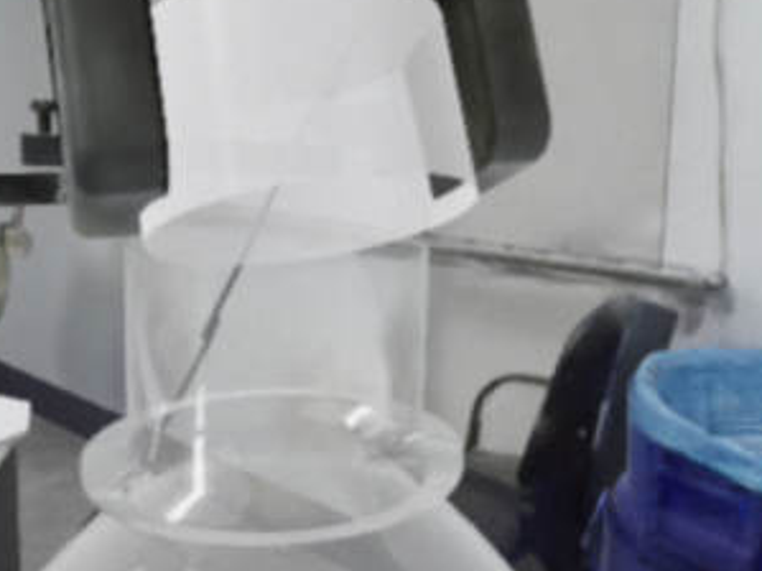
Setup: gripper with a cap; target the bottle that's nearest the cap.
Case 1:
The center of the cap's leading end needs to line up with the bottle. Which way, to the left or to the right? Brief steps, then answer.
Lower end at (315, 225), bottle at (278, 437)
Gap along the axis ≈ 18.8 mm
Pushed straight on, it lands at (312, 427)
Its miss has a component of 34.0 px to the right
Scale that way ≈ 11.15 px/mm
Offset = 34.0 / 11.15 = 3.0 mm
Answer: left
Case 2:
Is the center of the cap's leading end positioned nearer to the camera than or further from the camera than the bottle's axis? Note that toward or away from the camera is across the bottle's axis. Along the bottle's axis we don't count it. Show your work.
Lower end at (315, 225), bottle at (278, 437)
Gap along the axis ≈ 18.8 mm
Pushed straight on, it lands at (312, 427)
Its miss has a component of 9.6 px further from the camera
Scale that way ≈ 3.78 px/mm
Offset = 9.6 / 3.78 = 2.5 mm
Answer: further
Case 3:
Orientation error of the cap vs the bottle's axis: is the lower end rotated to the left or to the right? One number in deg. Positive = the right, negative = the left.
+10
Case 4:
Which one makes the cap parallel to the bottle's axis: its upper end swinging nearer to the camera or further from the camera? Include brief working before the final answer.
If it were straight, the cap would be seen about 83° from end-on
It's seen about 103° from end-on
Its upper end leans 103 - 83 = 20° further from the camera, so its lower end points nearer to the camera
Answer: nearer
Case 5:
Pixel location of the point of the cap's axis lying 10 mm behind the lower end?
(298, 120)
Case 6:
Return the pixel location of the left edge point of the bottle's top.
(84, 441)
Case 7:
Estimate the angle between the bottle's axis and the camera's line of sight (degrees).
70
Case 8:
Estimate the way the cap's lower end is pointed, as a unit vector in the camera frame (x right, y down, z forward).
[0.18, 0.97, -0.18]
